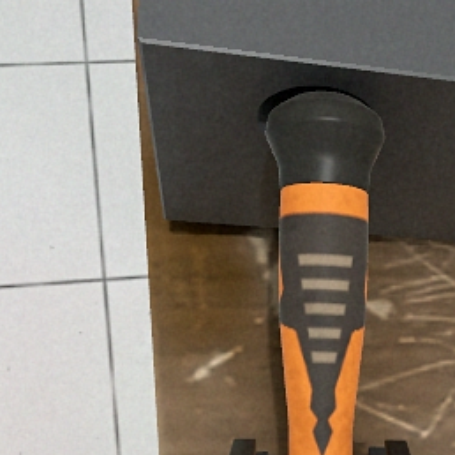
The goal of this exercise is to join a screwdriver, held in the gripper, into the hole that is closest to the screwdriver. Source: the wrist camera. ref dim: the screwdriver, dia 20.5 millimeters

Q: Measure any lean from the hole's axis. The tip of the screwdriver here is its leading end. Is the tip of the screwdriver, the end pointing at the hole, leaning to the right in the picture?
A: Yes
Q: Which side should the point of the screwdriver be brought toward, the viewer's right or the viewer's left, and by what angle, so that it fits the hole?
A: The viewer's left, 1.5°
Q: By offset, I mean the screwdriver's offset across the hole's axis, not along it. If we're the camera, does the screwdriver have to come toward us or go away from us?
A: away from us
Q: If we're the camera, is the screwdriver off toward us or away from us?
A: toward us
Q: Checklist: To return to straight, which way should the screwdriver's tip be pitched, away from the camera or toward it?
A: The tip should be pitched 14.9° away from the camera.
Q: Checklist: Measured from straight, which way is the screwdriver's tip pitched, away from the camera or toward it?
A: The tip is pitched 14.9° toward the camera.
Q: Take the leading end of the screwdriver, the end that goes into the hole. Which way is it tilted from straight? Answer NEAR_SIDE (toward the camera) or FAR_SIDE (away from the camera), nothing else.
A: NEAR_SIDE
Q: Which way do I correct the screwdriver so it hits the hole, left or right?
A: left
